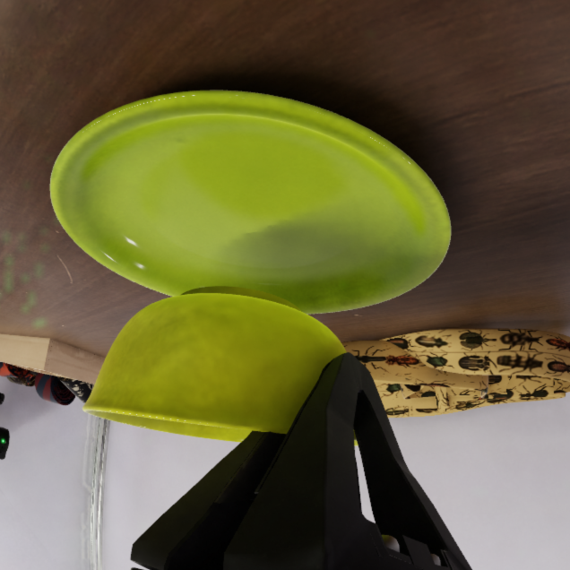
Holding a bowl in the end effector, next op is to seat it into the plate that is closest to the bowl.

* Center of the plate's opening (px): (243, 252)
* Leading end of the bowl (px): (239, 315)
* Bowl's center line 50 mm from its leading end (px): (226, 434)
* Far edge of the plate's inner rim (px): (236, 308)
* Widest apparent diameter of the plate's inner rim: 379 px
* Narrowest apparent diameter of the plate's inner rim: 195 px
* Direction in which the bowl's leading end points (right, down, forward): [0.05, -0.91, 0.42]
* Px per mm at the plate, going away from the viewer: 1.1
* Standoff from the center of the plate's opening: 17.6 mm
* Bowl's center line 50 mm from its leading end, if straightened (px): (225, 434)
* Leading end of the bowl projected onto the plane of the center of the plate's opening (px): (244, 277)
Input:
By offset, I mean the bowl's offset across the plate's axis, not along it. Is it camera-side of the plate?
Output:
No.
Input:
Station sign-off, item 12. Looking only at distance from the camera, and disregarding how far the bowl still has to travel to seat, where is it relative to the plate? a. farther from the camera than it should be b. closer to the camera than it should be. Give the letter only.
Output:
a
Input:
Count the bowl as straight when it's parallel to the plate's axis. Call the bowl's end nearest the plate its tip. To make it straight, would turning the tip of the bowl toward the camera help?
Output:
Yes
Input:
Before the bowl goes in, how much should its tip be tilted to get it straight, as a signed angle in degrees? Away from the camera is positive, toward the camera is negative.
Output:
-5°
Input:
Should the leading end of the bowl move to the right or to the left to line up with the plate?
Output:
Left
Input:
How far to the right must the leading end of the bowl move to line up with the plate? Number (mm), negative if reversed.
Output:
-2.0
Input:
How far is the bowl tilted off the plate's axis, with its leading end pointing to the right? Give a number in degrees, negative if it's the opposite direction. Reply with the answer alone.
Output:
0
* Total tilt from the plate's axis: 5 degrees
